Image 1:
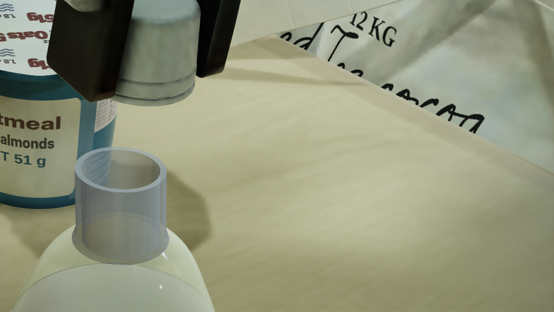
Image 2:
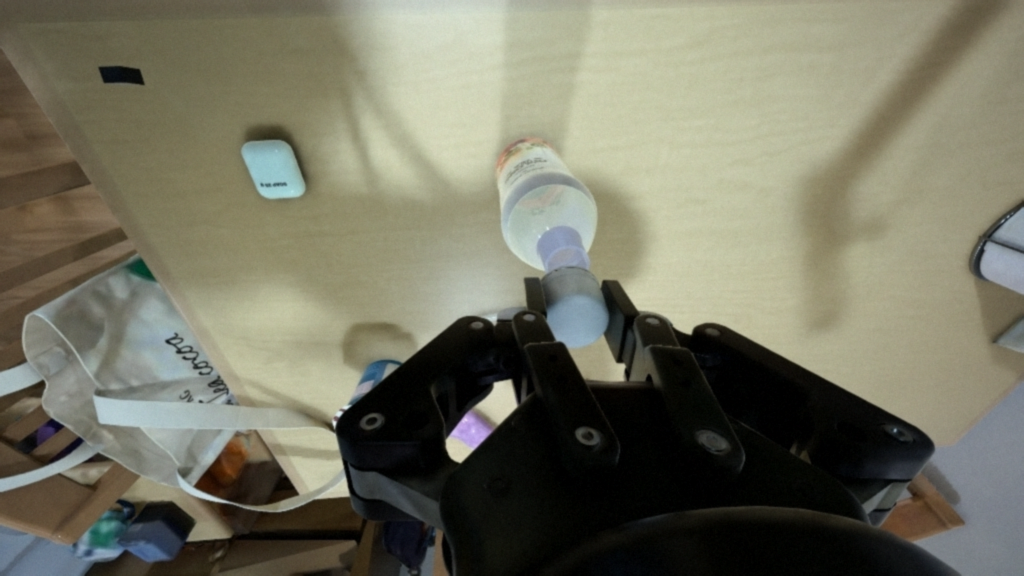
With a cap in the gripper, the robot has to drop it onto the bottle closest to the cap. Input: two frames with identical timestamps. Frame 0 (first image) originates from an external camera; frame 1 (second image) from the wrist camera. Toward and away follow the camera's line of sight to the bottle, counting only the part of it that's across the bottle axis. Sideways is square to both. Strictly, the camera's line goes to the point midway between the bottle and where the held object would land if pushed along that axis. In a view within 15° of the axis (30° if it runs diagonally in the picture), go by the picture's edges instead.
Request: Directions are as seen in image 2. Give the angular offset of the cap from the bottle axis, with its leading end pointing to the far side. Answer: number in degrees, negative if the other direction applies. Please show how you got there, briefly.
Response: If it were straight, the cap would be seen about 36° from end-on
It's seen about 32° from end-on
Its tail end leans 36 - 32 = 4° to the near side, so its leading end points to the far side
Final answer: 4

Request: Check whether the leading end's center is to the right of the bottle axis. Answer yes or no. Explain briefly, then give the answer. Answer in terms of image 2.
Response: Leading end at [567, 293], bottle at [567, 266]
Gap along the axis ≈ 25.2 mm
Pushed straight on, it lands at [557, 268]
Its miss has a component of 9.7 px left
Scale that way ≈ 1.85 px/mm
Offset = 9.7 / 1.85 = 5.2 mm
Final answer: no
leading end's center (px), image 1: [137, 79]
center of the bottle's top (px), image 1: [120, 168]
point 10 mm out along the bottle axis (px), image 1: [121, 136]
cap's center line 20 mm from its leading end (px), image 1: [146, 11]
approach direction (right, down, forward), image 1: [-0.08, 0.87, 0.49]
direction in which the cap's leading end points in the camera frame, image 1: [-0.17, 0.87, 0.47]
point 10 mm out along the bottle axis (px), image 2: [571, 275]
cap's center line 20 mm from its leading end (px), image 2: [573, 316]
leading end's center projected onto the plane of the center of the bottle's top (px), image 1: [133, 161]
